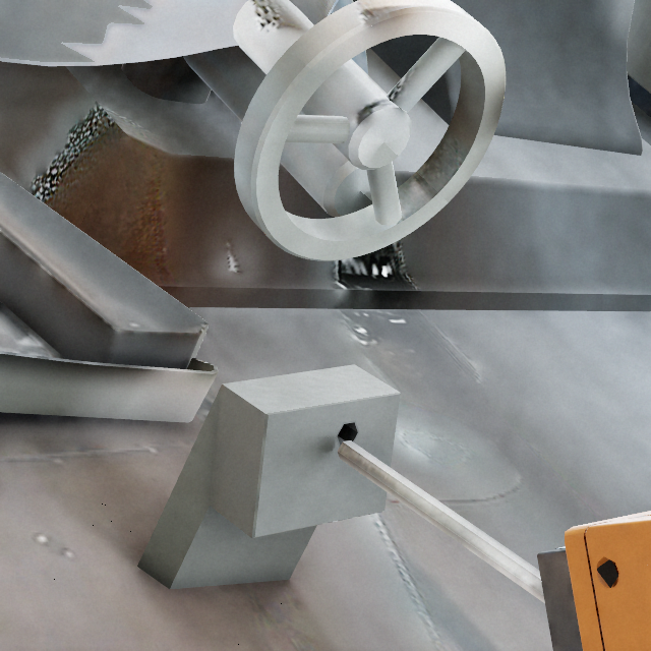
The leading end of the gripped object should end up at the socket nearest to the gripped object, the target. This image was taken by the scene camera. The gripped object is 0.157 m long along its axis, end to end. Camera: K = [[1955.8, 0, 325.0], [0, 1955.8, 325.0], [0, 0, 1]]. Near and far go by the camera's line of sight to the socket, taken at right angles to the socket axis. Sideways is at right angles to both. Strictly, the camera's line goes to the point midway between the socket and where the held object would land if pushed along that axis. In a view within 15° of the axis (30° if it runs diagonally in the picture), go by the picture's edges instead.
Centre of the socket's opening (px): [347, 434]
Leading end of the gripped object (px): [345, 449]
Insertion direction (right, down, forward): [-0.57, -0.34, 0.75]
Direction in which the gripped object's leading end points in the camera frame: [-0.58, -0.36, 0.73]
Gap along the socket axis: 4.9 mm
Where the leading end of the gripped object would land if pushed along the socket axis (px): [334, 442]
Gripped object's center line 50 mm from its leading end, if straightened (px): [457, 524]
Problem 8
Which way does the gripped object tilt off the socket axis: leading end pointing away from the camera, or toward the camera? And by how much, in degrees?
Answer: Toward, 2 deg
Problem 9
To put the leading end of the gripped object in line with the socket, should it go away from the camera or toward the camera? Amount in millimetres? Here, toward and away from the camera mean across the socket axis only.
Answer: Away, 2.3 mm
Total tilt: 2 deg
